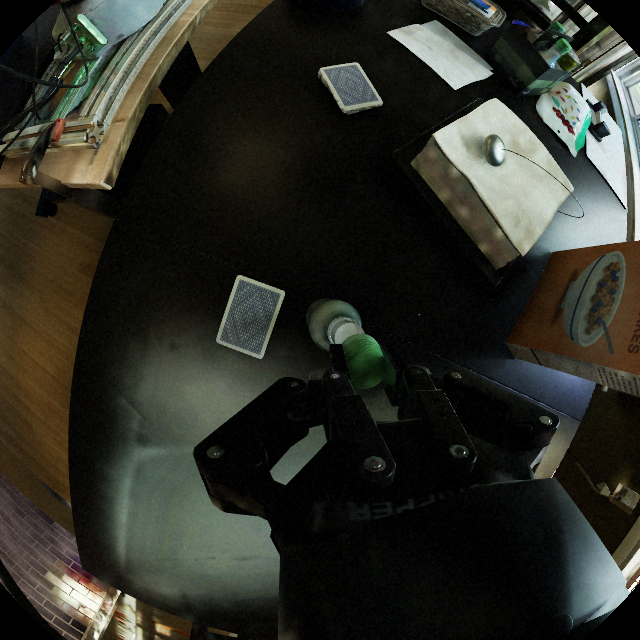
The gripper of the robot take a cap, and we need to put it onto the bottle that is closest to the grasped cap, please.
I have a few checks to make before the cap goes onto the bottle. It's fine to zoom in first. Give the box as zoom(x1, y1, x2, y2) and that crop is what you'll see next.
zoom(290, 300, 390, 400)
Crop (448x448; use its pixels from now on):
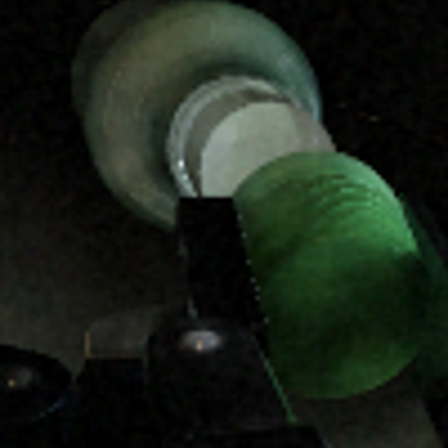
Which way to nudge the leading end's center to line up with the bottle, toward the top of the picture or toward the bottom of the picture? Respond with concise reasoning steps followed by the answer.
Leading end at (308,231), bottle at (269,171)
Gap along the axis ≈ 15.0 mm
Pushed straight on, it lands at (286,210)
Its miss has a component of 39.7 px toward the bottom of the picture
Scale that way ≈ 6.65 px/mm
Offset = 39.7 / 6.65 = 6.0 mm
Answer: up
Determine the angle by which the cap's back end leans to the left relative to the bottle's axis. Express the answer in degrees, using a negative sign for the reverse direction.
2
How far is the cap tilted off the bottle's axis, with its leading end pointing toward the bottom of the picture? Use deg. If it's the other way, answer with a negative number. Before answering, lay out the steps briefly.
Leading end at (308,231)
20 mm back along its center line: (333,310)
If it were straight, that would be at (343,263)
The difference has a component of 48.9 px toward the bottom of the picture
At about 7.86 px/mm, that's 48.9 / 7.86 = 6.2 mm
Its back end leans asin(6.2 / 20) = 18° that way, so its leading end points toward the top of the picture
Answer: -18
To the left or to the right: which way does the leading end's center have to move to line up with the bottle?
left
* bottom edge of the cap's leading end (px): (301,307)
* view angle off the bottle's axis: 14°
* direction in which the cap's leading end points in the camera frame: [-0.04, -0.40, 0.92]
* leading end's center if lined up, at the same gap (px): (289,188)
